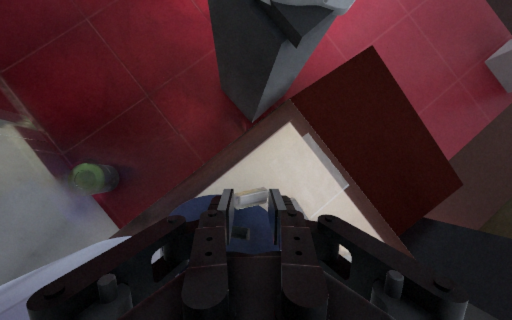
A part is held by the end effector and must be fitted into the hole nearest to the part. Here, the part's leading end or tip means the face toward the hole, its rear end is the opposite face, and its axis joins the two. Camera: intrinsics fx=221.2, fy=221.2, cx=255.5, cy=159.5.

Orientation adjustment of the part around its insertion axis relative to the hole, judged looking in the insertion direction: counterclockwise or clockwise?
clockwise
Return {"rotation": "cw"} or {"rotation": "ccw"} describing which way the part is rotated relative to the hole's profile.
{"rotation": "ccw"}
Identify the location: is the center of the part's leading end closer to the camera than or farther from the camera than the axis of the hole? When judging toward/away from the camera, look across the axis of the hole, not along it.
Farther
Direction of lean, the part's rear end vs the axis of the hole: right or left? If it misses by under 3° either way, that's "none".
Left
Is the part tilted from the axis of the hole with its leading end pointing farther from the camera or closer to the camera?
Closer
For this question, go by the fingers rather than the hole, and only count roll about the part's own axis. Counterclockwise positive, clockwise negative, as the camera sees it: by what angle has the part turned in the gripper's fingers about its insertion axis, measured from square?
27°
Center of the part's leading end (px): [250, 205]
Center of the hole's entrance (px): [226, 230]
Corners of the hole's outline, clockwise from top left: [206, 222], [247, 228], [247, 239], [203, 232]
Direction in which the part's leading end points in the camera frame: [-0.04, 0.93, 0.35]
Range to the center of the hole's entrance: 16.9 cm
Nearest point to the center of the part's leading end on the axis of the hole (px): [230, 211]
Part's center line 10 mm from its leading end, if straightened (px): [253, 194]
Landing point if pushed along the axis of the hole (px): [246, 222]
